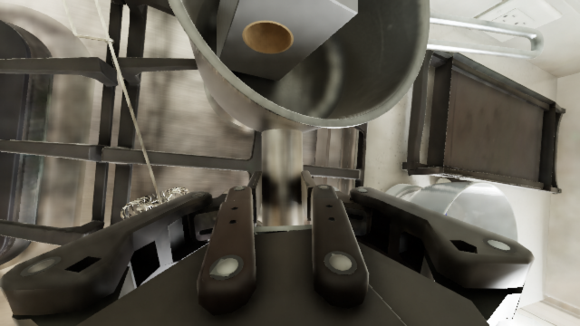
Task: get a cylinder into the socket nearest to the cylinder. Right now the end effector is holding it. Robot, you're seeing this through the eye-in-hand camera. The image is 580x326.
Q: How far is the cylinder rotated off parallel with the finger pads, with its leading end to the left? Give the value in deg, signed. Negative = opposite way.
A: 0
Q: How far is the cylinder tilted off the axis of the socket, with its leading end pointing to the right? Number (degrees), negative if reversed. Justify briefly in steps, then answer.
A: Leading end at (282, 133)
50 mm back along its center line: (282, 198)
If it were straight, that would be at (281, 198)
The difference has a component of 0.7 px to the right
At about 1.31 px/mm, that's 0.7 / 1.31 = 0.5 mm
Its back end leans asin(0.5 / 50) = 1° that way, so its leading end points to the left
Answer: -1
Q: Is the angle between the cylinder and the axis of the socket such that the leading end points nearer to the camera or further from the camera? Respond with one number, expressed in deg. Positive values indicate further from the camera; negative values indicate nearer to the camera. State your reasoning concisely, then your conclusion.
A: If it were straight, the cylinder would be seen about 82° from end-on
It's seen about 78° from end-on
Its back end leans 82 - 78 = 4° nearer to the camera, so its leading end points further from the camera
Answer: 4
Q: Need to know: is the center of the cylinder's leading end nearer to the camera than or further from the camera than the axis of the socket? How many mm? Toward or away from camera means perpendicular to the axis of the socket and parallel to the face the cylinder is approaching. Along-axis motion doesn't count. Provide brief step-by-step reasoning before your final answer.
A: Leading end at (282, 133), socket at (268, 39)
Gap along the axis ≈ 65.4 mm
Pushed straight in, it lands at (282, 47)
Its miss has a component of 7.6 px further from the camera
Scale that way ≈ 0.84 px/mm
Offset = 7.6 / 0.84 = 9.0 mm
Answer: 9.0 mm further
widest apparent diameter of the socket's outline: 47 px
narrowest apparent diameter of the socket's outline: 30 px
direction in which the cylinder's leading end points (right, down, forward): [-0.01, -1.00, 0.04]
